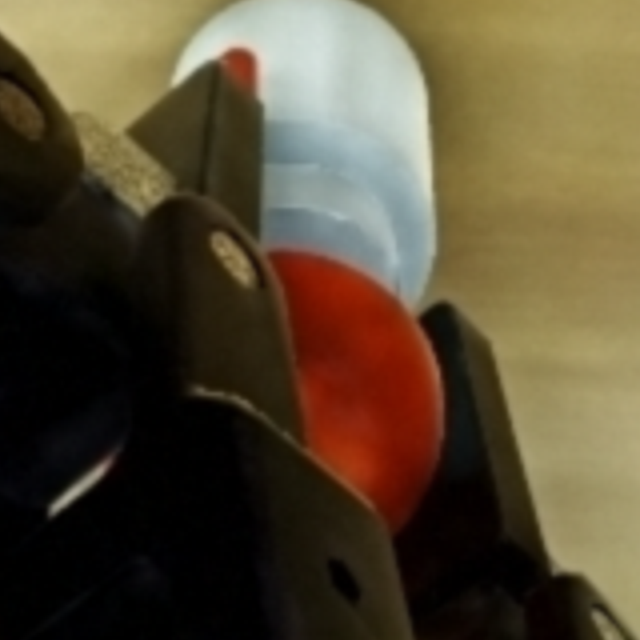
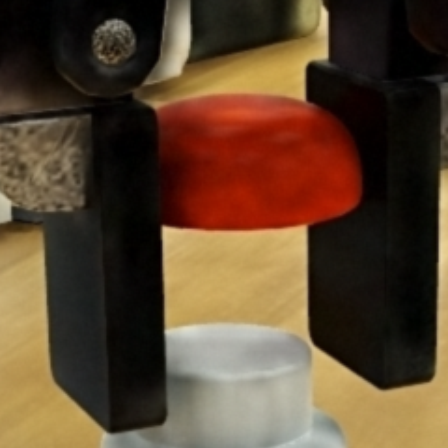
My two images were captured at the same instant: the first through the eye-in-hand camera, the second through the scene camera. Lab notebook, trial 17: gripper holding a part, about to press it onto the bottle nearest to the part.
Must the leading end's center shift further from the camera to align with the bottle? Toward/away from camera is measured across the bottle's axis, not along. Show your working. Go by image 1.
Image 1: leading end at [270, 396], bottle at [291, 305]
Image 2: leading end at [237, 201], bottle at [222, 346]
Let g be the gap along the axis, d the offset away from image 1's camera, and s the offset to the right in image 1
s ≈ -1.6 mm
In image 1 it looks 7.8 mm out along the axis: 0.52 g + 0.86 d + 0.01 s = 7.8
In image 2 it looks 17.4 mm out along the axis: 0.96 g + 0.1 d - 0.28 s = 17.4
Solving: g = 17.8 mm, d = -1.7 mm
Answer: yes
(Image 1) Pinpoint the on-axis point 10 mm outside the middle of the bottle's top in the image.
[289, 361]
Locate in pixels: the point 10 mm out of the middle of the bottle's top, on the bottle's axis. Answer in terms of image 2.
[221, 267]
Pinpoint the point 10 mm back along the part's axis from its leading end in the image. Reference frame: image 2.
[236, 118]
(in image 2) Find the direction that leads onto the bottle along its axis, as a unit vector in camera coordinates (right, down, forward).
[0.01, 0.95, 0.31]
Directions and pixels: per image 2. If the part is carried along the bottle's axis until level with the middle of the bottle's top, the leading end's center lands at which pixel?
[239, 344]
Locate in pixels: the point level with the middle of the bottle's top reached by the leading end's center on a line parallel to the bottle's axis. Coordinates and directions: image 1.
[276, 290]
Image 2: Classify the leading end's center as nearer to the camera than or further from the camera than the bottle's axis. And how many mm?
1.0 mm further
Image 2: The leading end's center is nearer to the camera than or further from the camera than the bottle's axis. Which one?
further
